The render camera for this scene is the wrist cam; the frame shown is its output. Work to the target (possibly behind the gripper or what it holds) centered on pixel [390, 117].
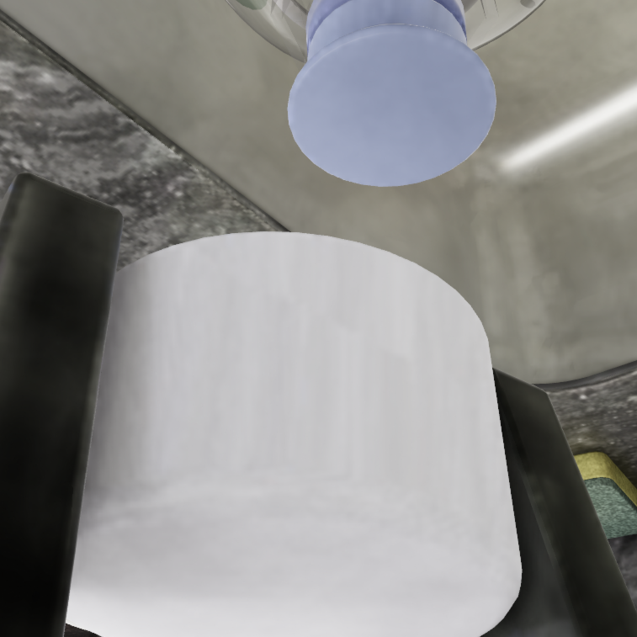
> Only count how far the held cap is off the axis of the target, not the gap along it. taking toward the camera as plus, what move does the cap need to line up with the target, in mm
+0.8 mm

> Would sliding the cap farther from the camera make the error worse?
Yes

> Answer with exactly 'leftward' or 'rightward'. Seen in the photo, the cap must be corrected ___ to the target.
rightward

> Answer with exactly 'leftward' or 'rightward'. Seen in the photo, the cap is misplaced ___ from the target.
leftward

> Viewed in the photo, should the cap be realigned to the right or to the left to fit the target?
Right
